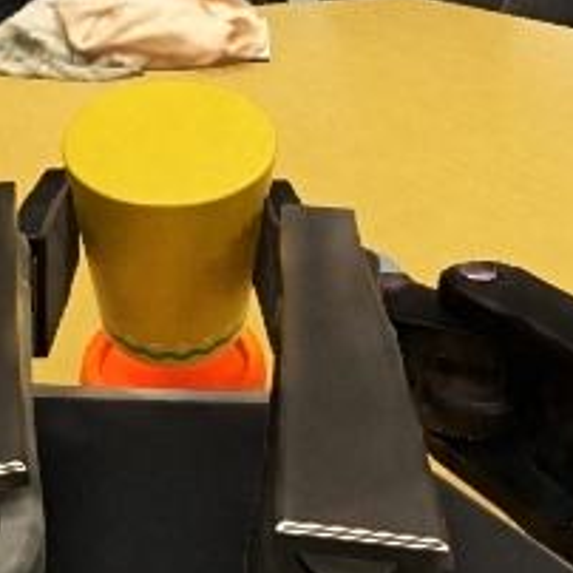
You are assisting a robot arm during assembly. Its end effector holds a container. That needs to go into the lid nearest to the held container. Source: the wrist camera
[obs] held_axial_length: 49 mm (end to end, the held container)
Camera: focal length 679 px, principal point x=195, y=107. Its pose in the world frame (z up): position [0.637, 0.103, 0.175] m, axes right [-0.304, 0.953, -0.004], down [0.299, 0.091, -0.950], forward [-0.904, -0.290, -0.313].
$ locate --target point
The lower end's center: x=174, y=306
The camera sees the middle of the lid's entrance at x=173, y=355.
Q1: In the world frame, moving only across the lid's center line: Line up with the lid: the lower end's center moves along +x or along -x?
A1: -x
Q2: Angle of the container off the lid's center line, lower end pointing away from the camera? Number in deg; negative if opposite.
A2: 14
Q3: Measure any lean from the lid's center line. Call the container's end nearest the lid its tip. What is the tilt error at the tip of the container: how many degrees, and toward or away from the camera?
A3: 14° away from the camera
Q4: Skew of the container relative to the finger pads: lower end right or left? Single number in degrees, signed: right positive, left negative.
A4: 3
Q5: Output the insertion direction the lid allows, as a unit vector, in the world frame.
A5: [0.00, 0.00, -1.00]
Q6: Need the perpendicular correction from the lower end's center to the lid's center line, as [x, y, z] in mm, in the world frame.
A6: [-12.2, -4.9, 0.0]
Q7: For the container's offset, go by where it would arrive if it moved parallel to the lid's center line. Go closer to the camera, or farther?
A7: Farther.
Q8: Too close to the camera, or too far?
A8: Too close.
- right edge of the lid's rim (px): x=247, y=353
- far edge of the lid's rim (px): x=172, y=310
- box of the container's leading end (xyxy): [100, 253, 248, 370]
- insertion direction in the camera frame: [0.00, 0.95, 0.31]
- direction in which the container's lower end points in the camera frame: [0.00, 0.84, 0.54]
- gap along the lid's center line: 24.0 mm
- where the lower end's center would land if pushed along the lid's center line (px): x=175, y=390
